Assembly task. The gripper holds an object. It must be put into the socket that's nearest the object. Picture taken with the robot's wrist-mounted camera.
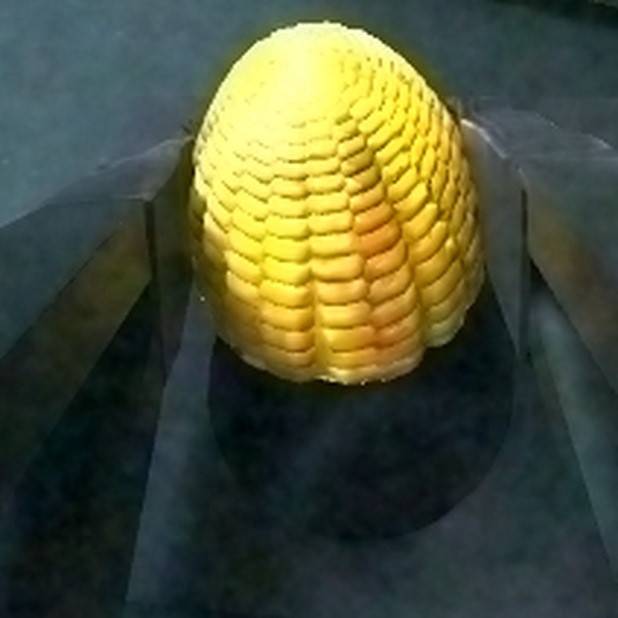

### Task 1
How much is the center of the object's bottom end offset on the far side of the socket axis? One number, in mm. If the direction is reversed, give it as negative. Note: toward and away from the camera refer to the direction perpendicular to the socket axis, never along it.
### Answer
8.9

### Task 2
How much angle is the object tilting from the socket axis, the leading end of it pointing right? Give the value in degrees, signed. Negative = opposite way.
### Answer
0.3

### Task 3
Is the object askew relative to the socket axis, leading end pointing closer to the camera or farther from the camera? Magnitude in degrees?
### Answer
1.5 degrees farther
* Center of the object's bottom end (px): (338, 245)
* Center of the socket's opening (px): (358, 369)
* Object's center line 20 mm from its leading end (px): (323, 154)
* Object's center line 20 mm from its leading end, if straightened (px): (323, 150)
